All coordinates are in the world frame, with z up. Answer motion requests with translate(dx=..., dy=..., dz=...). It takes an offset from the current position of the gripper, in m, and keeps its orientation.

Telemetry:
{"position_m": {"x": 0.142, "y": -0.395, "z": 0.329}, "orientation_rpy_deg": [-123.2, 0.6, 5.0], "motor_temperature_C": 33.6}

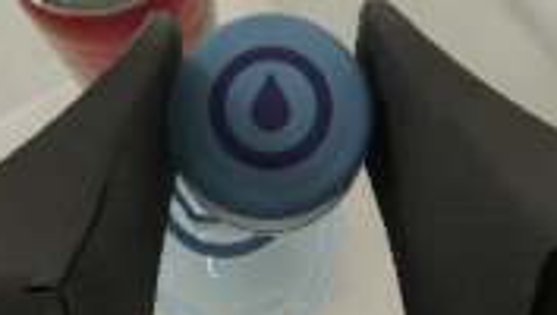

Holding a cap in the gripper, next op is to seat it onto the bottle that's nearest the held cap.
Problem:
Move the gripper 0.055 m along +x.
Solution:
translate(dx=0.055, dy=0.000, dz=0.000)
